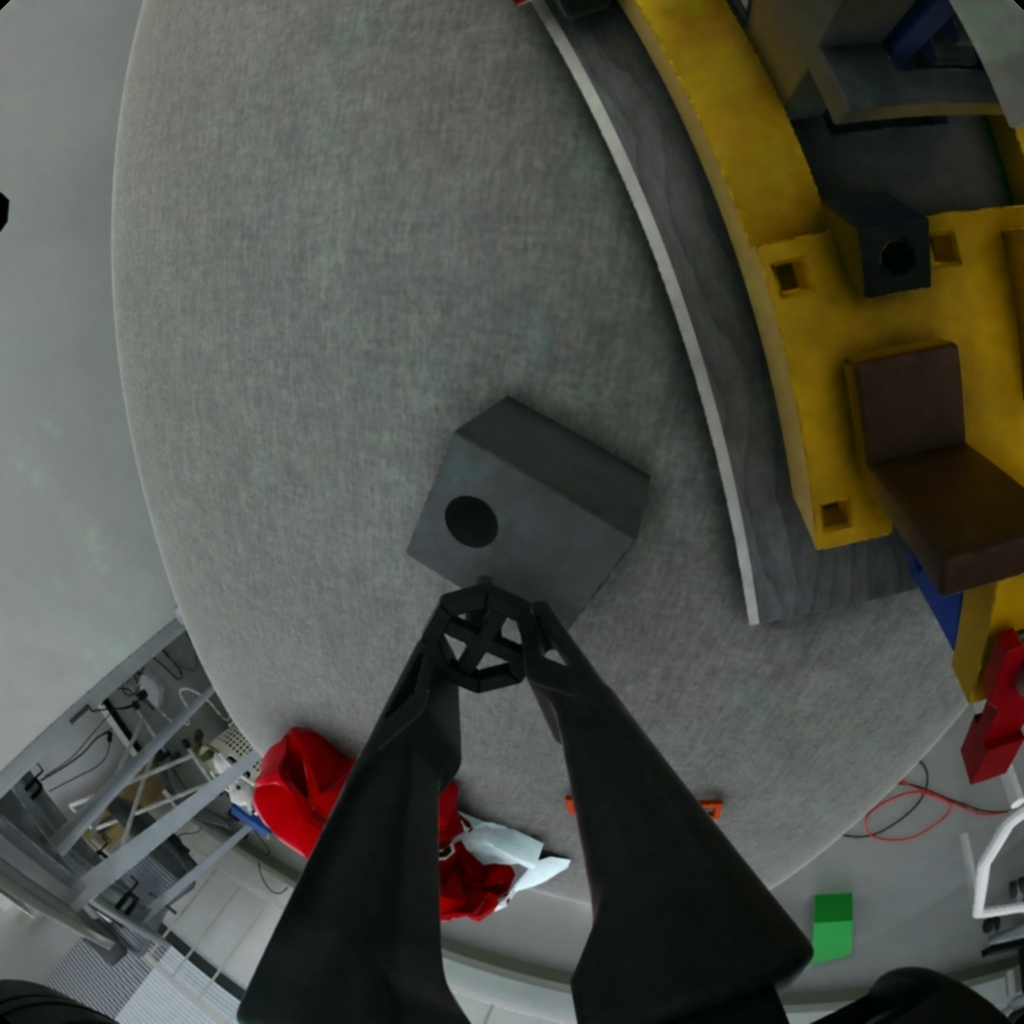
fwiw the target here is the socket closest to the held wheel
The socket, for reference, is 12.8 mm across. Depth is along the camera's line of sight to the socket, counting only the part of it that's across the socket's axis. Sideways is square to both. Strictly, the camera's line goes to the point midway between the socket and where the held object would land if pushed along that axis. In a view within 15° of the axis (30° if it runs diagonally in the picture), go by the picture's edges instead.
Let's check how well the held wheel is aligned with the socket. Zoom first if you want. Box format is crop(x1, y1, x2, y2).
crop(360, 460, 580, 680)
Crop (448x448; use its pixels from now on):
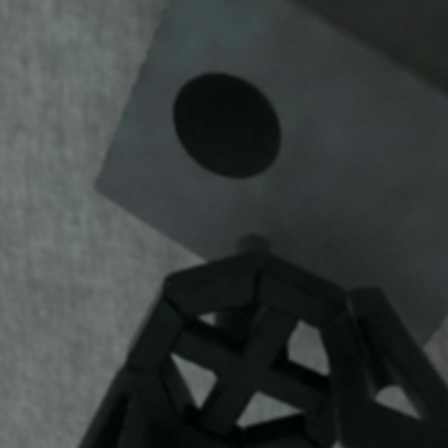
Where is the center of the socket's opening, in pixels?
(225, 126)
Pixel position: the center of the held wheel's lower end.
(253, 243)
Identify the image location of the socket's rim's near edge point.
(255, 86)
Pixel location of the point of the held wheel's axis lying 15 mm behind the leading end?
(250, 308)
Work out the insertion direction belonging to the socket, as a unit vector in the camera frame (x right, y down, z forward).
[0.33, -0.43, 0.84]
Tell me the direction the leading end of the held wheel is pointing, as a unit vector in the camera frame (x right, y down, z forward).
[-0.04, -0.29, 0.95]
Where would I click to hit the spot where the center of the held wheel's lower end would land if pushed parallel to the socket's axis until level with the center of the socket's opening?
(263, 227)
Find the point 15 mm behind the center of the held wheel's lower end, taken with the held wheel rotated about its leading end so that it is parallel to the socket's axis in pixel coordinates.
(196, 324)
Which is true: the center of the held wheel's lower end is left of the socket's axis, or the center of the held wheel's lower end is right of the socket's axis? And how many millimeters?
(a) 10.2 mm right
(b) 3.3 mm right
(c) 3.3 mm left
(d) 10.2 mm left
a
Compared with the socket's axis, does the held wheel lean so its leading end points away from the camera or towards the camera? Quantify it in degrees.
20° away
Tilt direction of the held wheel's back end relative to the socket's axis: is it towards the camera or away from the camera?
towards
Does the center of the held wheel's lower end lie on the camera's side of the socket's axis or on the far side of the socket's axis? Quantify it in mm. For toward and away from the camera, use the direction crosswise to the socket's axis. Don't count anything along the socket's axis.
7.9 mm to the far side
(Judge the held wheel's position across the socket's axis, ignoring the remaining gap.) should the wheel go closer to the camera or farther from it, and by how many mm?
closer to the camera, 7.9 mm
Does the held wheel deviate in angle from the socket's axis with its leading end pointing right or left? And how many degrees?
12° left
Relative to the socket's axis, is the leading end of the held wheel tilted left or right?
left
